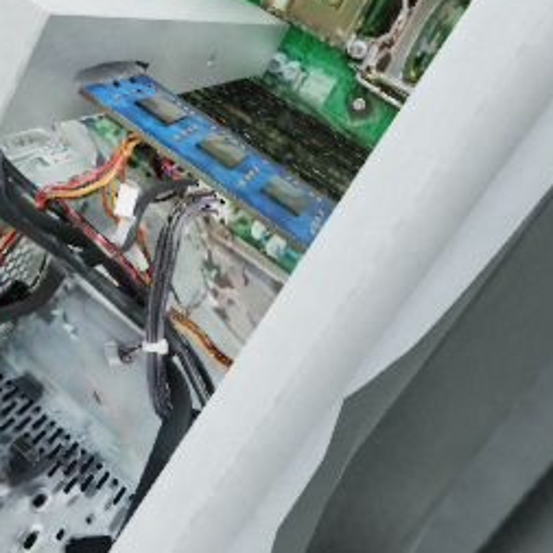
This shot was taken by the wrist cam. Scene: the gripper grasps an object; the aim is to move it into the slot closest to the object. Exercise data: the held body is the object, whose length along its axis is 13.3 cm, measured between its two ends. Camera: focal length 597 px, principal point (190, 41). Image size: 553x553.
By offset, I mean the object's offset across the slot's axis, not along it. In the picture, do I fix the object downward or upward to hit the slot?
Fix it upward in the picture.
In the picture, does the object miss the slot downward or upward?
It misses downward in the picture.
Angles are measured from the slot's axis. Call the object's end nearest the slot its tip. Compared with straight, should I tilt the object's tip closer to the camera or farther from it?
Farther from the camera.
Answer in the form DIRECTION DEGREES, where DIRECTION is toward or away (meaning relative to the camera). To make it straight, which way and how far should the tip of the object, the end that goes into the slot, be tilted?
away 3
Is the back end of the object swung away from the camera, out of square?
Yes
